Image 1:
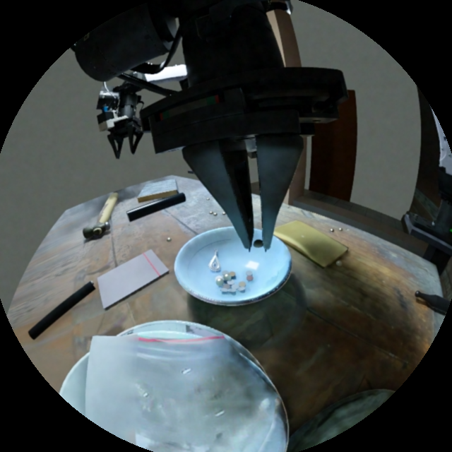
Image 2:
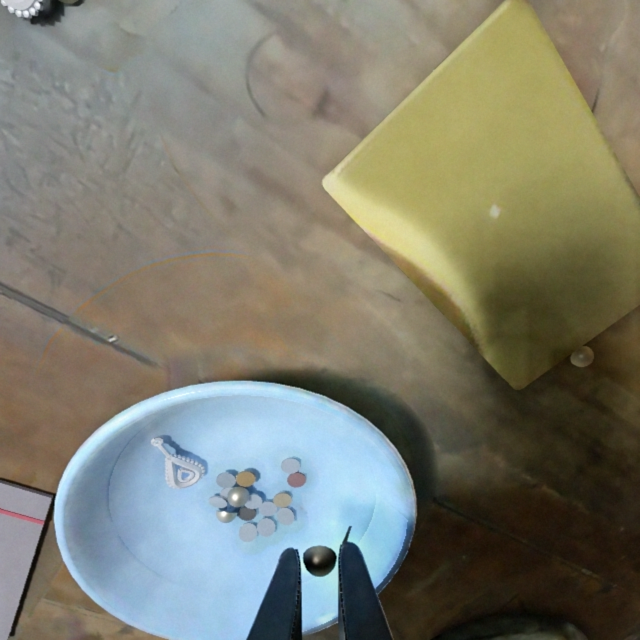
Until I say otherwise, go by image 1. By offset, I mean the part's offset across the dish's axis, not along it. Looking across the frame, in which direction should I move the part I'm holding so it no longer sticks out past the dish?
To the left.
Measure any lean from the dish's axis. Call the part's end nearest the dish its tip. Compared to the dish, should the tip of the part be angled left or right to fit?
Left.
